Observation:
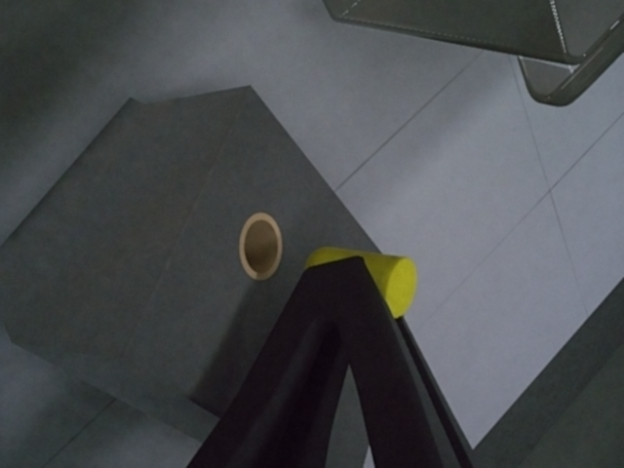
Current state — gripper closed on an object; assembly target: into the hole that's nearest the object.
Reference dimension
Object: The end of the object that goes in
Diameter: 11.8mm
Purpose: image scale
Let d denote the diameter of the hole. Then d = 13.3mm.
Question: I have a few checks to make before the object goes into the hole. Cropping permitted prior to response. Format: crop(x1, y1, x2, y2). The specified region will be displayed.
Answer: crop(190, 140, 430, 380)
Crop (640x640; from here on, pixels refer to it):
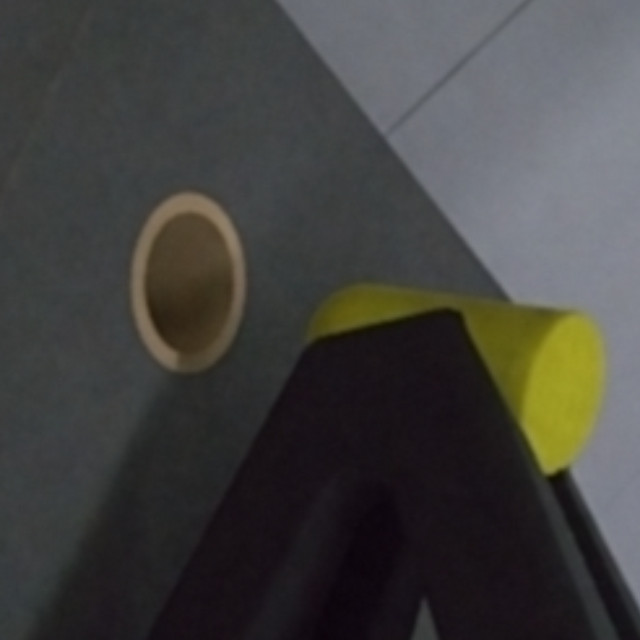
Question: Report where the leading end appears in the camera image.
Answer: (319, 334)
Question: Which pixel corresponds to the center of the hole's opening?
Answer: (190, 283)
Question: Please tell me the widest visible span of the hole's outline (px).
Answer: 143
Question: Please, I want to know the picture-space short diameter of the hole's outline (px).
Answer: 90
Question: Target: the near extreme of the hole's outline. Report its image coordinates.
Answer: (143, 281)
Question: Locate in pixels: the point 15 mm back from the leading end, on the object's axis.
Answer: (464, 369)
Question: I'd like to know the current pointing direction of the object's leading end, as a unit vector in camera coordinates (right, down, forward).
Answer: [-0.79, -0.16, 0.58]
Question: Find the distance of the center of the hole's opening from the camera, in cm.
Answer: 15.8 cm
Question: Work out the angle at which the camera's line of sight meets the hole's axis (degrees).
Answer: 51
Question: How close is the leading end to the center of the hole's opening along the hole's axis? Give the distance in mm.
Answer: 15.1 mm
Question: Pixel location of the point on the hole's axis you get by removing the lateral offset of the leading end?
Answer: (324, 283)
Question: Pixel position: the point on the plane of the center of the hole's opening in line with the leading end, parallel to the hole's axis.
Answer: (184, 331)
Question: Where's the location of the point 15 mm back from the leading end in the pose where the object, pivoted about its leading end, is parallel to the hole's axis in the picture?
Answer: (469, 338)
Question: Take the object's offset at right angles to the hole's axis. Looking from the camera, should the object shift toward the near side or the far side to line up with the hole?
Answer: Far side
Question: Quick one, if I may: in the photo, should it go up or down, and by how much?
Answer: Up, 4.4 mm
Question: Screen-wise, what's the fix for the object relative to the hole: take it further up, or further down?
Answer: Take it further up on the screen.
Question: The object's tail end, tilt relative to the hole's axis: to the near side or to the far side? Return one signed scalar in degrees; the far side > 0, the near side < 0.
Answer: -1
